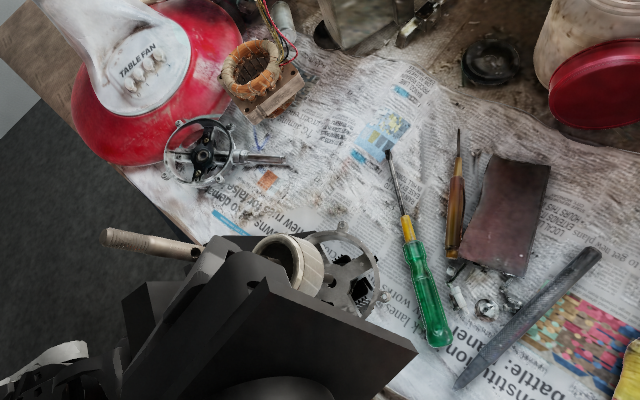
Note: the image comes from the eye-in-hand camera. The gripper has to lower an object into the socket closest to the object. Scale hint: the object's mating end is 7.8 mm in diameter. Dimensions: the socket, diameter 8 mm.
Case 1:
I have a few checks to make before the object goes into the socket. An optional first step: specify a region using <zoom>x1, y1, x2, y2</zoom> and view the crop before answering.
<zoom>280, 220, 380, 320</zoom>
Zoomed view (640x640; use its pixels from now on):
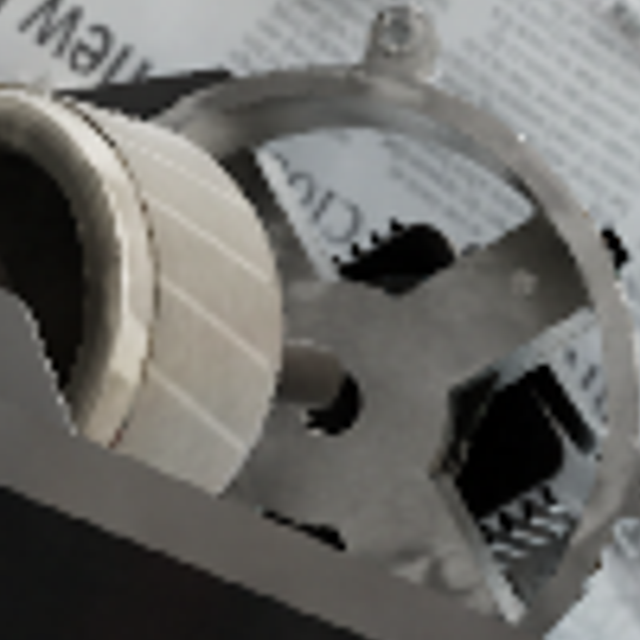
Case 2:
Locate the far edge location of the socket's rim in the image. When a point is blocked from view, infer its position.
(300, 388)
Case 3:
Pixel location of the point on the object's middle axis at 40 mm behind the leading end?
(118, 340)
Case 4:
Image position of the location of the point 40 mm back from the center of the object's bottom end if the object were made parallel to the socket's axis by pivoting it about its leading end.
(214, 330)
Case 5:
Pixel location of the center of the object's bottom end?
(315, 377)
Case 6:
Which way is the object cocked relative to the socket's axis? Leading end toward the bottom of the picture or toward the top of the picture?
up
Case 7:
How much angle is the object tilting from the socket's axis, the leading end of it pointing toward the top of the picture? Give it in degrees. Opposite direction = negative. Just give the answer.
7
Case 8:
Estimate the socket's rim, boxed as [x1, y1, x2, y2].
[297, 367, 361, 435]
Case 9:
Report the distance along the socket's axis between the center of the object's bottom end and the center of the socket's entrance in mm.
Unclear from this far: about 2 to 31 mm. A closer look would settle it.
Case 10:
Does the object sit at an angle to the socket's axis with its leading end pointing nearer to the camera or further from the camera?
nearer
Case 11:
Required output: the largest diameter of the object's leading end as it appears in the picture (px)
66 px
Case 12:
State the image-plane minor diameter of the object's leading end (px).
54 px
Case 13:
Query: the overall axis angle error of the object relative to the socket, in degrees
17°
